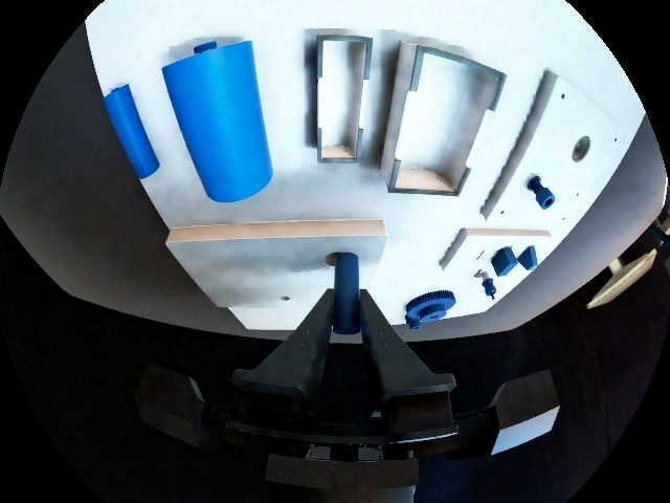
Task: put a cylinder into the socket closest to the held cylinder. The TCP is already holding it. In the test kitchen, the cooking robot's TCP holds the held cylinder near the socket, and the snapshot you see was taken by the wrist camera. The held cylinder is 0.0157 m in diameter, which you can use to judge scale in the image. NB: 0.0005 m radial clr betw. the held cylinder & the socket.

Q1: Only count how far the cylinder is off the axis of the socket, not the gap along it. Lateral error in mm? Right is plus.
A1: 6 mm

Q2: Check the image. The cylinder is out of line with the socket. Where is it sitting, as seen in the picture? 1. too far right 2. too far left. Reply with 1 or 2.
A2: 1

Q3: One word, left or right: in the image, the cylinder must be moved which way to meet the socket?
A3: left

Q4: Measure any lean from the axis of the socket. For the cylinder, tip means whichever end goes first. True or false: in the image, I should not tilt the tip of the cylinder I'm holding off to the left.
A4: False
